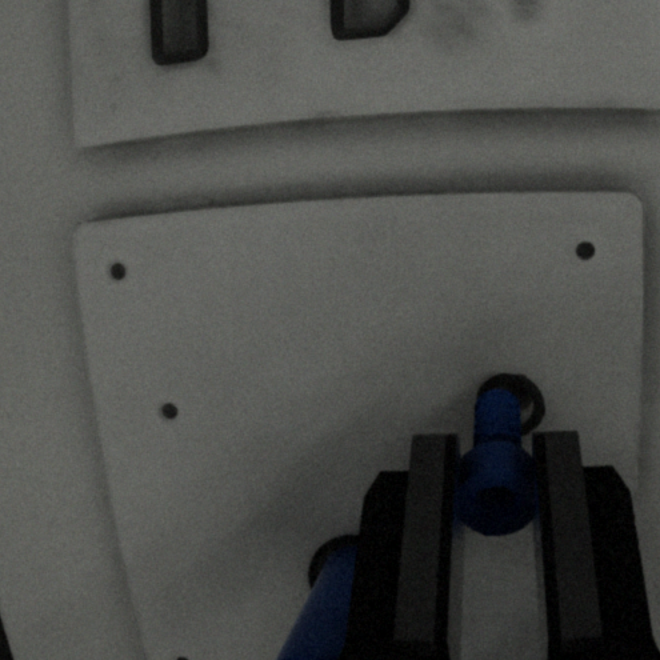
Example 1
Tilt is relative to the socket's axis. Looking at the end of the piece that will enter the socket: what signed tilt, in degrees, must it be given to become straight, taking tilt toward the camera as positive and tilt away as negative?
-13.6°
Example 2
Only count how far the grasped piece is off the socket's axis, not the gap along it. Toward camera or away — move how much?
2 mm away from the camera.
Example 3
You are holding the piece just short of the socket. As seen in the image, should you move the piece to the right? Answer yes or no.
Yes
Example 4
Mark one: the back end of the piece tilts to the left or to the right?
right
